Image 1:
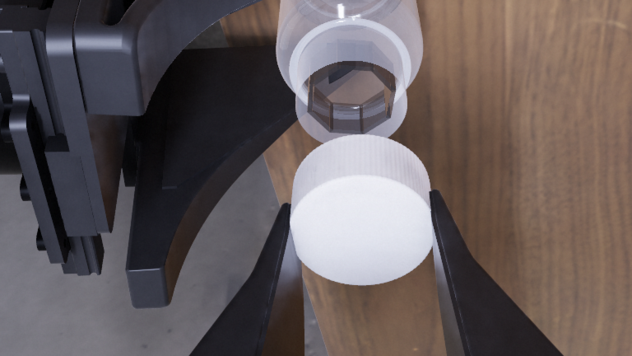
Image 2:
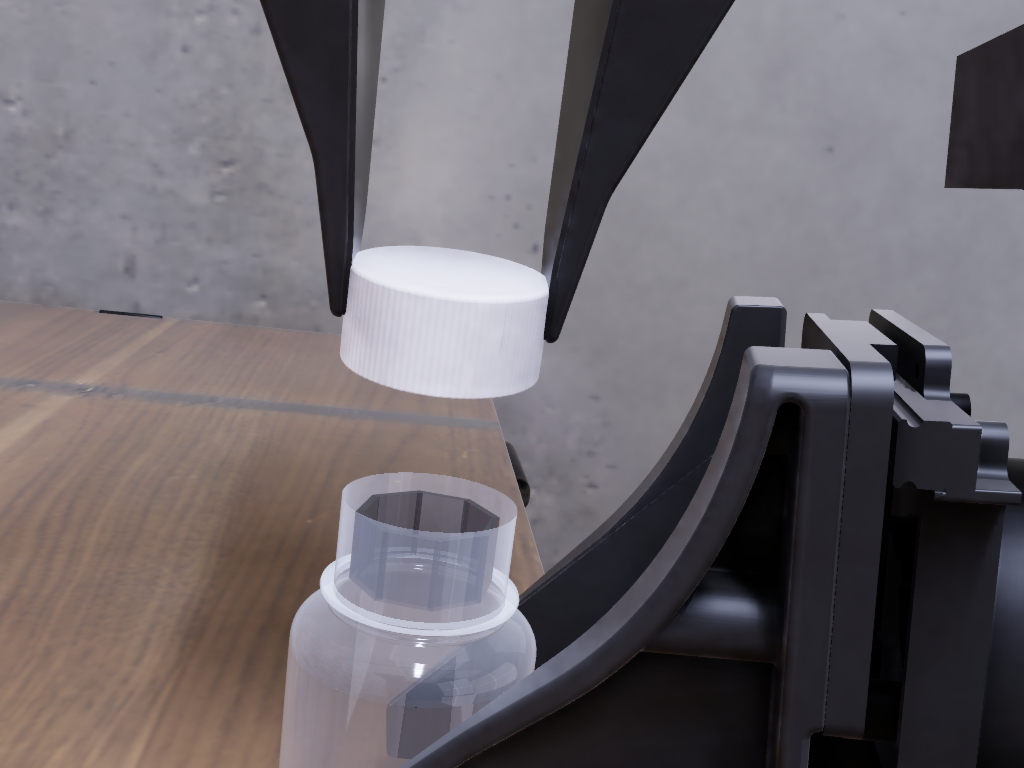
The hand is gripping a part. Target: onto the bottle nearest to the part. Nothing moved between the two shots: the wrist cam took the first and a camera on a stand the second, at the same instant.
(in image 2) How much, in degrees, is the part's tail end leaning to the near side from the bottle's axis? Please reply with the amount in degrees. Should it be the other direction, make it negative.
+7

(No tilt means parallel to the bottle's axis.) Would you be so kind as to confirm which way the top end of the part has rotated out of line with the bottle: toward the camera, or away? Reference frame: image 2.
Toward

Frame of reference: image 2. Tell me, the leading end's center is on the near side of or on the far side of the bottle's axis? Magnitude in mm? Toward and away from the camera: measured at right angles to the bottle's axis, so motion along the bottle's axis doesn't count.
10.4 mm to the far side

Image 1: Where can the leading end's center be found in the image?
[361, 190]

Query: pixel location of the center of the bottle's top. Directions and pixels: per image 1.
[351, 101]

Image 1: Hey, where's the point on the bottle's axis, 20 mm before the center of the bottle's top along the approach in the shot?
[353, 148]

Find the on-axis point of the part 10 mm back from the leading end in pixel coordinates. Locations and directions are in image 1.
[361, 214]

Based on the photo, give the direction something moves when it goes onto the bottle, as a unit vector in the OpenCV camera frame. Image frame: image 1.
[0.01, -0.70, 0.72]

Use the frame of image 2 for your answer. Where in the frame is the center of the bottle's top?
[428, 513]

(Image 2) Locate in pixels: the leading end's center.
[440, 363]

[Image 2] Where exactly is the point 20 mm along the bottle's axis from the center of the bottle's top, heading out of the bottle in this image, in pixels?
[439, 407]

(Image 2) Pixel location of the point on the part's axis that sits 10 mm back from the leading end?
[446, 311]

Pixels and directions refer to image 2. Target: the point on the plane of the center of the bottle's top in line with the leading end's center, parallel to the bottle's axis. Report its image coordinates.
[426, 495]

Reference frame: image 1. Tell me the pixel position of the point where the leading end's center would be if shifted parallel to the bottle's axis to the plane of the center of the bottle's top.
[357, 128]
